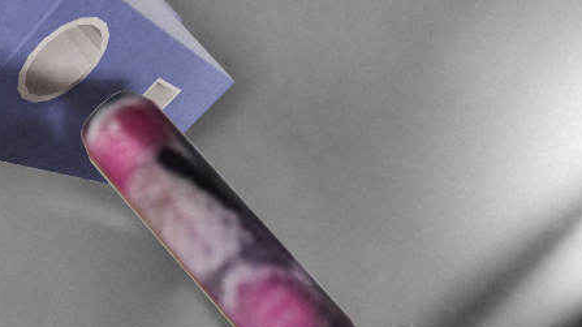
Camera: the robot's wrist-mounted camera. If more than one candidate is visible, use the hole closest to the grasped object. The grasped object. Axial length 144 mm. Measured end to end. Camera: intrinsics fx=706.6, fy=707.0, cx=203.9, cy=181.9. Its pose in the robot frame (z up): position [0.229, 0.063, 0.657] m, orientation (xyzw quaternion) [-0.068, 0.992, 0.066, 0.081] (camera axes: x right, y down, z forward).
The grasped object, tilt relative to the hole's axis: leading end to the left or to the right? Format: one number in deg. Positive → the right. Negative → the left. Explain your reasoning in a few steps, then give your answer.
Leading end at [106, 113]
30 mm back along its center line: [210, 230]
If it were straight, that would be at [203, 230]
The difference has a component of 5.7 px to the right
At about 5.6 px/mm, that's 5.7 / 5.6 = 1.0 mm
Its back end leans asin(1.0 / 30) = 2° that way, so its leading end points to the left
=> -2
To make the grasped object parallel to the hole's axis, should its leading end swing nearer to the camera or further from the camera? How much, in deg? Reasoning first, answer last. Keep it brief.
If it were straight, the grasped object would be seen about 61° from end-on
It's seen about 69° from end-on
Its back end leans 69 - 61 = 8° further from the camera, so its leading end points nearer to the camera
=> further, 8°
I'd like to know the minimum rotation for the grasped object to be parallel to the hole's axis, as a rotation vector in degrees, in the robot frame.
[4, 6, 0]
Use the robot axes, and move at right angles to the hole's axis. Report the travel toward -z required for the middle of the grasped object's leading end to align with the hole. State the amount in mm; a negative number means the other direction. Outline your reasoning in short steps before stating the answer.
Move to the right ≈ 0.1 mm, along [-0.65, -0.71, -0.25]
Move further from the camera ≈ -0.2 mm, along [-0.07, 0.39, -0.92]
z: 0.1 × -0.25 + -0.2 × -0.92 = 0.2 mm
=> -0.2
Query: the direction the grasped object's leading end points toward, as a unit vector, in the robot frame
[0.78, -0.60, -0.18]
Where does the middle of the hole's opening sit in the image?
[64, 61]
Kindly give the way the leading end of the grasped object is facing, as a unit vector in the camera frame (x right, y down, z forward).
[-0.65, -0.73, 0.21]
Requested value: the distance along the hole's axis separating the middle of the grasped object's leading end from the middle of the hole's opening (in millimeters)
14.8 mm
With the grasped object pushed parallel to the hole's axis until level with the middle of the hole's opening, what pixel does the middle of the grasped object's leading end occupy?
[64, 61]
